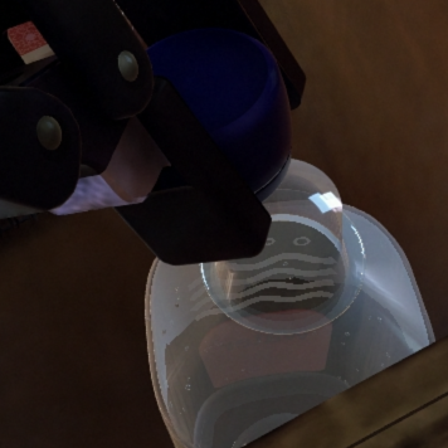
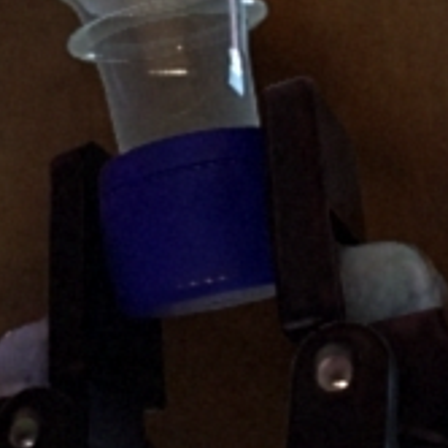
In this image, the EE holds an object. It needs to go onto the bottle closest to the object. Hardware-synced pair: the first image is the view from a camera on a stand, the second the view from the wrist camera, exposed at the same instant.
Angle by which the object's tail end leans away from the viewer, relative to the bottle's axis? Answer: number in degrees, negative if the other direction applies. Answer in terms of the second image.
-7

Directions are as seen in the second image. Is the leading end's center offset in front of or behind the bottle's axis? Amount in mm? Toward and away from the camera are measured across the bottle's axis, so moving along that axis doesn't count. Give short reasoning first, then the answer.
The second image: leading end at [193, 155], bottle at [189, 140]
The first image: leading end at [215, 161], bottle at [278, 207]
Let g be the gap along the axis, d the offset away from the second image's camera, and s the offset to the right in the second image
s ≈ 0.1 mm
In the second image it looks 2.2 mm out along the axis: 0.99 g + 0.12 d = 2.2
In the first image it looks -11.4 mm across the axis (right is positive): 0.82 d + 0.58 s = -11.4
Solving: g = 3.9 mm, d = -14.0 mm
Answer: 14.0 mm in front

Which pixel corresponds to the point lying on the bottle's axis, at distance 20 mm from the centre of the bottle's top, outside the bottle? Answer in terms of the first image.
[276, 141]

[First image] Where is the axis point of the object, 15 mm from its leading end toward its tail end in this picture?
[200, 107]

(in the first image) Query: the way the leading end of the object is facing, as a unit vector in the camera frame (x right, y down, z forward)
[0.27, 0.62, 0.74]

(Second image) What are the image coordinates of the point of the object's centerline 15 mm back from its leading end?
[212, 255]

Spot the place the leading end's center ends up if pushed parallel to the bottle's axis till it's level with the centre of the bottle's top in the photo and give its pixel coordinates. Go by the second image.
[188, 129]

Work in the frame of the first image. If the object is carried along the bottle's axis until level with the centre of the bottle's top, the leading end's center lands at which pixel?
[217, 173]
